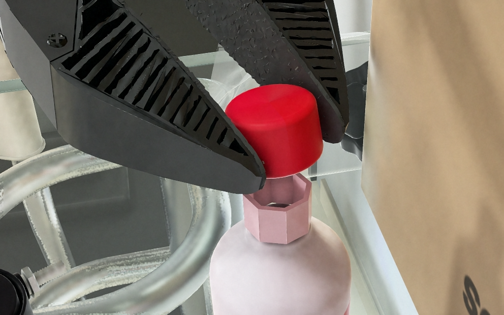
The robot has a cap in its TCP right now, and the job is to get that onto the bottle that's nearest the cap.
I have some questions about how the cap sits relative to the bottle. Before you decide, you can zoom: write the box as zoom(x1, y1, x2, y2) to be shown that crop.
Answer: zoom(190, 70, 380, 260)
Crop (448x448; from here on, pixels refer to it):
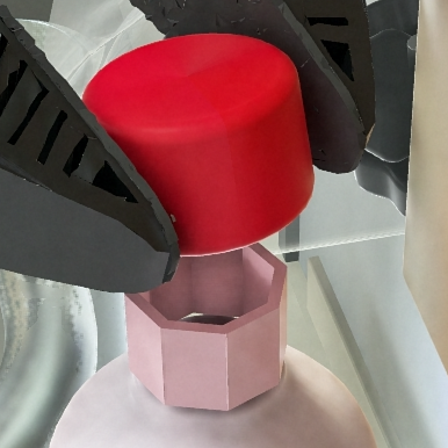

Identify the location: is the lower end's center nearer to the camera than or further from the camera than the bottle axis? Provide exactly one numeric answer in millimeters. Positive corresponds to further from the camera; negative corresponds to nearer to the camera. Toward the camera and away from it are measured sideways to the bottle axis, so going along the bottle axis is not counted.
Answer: -0.2

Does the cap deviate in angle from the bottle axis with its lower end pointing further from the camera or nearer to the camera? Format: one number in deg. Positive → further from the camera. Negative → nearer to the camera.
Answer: -8

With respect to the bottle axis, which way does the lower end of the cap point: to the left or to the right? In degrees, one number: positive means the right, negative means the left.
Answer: 6

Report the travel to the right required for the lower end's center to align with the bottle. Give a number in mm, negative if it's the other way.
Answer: -0.3

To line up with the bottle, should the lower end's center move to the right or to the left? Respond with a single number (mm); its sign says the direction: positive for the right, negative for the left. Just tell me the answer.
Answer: -0.3
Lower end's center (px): [207, 202]
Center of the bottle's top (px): [207, 279]
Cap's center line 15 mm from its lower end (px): [187, 81]
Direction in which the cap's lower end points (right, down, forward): [0.15, 0.85, 0.50]
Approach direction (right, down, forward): [0.05, 0.79, 0.62]
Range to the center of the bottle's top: 20.4 cm
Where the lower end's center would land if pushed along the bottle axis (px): [209, 280]
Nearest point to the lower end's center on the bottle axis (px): [204, 201]
